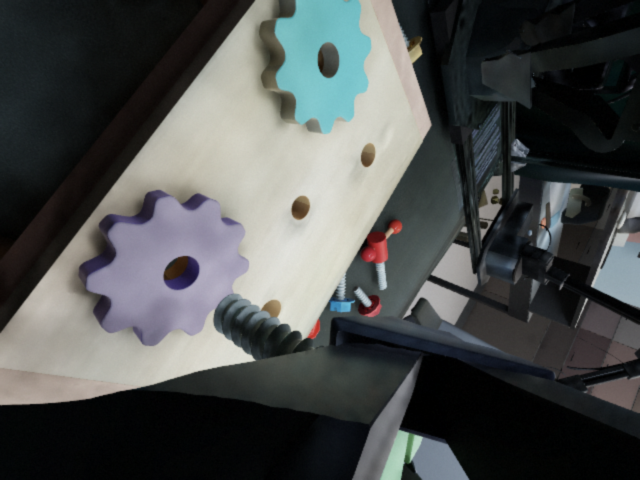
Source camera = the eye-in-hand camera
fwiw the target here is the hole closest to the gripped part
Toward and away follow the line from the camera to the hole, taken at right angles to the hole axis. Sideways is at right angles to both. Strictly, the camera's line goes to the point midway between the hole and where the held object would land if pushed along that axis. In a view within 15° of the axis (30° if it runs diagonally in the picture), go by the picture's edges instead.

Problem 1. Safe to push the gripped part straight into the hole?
Not yet. Swing the gripped part's rear end 3.9 deg down in the image and 3.1 deg towards the camera, pivoting on its leading end. Move the gripped part 3.1 mm towards the camera. Then slide it straight in.
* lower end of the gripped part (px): (227, 308)
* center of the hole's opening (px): (182, 273)
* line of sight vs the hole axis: 34.0 deg
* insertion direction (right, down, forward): [-0.71, -0.31, 0.64]
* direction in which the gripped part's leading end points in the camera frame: [-0.76, -0.29, 0.58]
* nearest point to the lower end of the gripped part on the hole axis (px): (219, 304)
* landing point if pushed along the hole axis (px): (189, 277)
